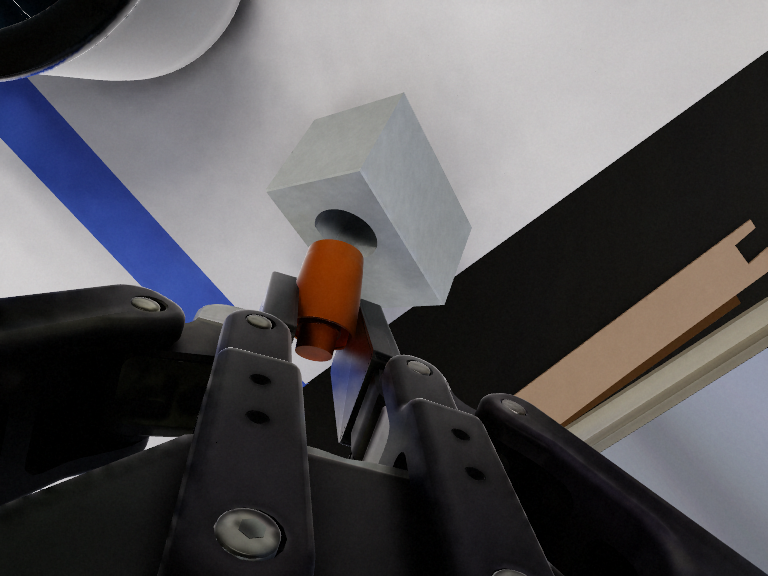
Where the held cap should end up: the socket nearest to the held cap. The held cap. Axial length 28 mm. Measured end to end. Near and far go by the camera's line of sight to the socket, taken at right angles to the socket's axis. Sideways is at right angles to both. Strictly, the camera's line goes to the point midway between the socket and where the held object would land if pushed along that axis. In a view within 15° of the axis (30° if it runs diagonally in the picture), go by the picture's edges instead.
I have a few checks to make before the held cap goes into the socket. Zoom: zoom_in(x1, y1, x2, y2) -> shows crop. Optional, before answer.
zoom_in(160, 160, 440, 440)
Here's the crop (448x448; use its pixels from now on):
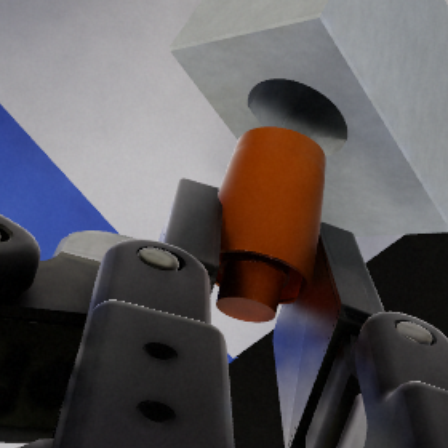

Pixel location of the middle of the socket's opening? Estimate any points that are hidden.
x=297, y=119

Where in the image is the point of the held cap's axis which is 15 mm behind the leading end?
x=263, y=232

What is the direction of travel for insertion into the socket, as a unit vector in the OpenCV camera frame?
[0.33, -0.75, 0.57]

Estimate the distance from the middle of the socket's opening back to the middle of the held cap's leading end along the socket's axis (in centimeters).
1.0

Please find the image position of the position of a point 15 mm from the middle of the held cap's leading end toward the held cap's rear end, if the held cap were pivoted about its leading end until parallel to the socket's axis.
x=244, y=222

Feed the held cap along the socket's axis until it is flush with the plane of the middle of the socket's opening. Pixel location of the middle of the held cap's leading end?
x=304, y=110

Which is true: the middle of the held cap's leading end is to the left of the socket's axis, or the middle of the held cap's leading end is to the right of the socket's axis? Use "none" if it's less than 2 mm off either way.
none

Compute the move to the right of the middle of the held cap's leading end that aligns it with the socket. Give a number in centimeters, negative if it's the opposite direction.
0.0

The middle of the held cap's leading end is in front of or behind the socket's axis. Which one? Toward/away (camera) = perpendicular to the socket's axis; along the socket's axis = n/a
in front

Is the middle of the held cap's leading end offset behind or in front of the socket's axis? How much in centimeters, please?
0.3 cm in front

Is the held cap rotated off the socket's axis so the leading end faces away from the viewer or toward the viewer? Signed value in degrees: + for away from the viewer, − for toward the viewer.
-3

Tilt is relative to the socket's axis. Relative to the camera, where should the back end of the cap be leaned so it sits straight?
Toward the camera

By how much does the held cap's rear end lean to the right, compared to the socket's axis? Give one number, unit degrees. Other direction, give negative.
13

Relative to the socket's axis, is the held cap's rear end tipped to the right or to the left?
right
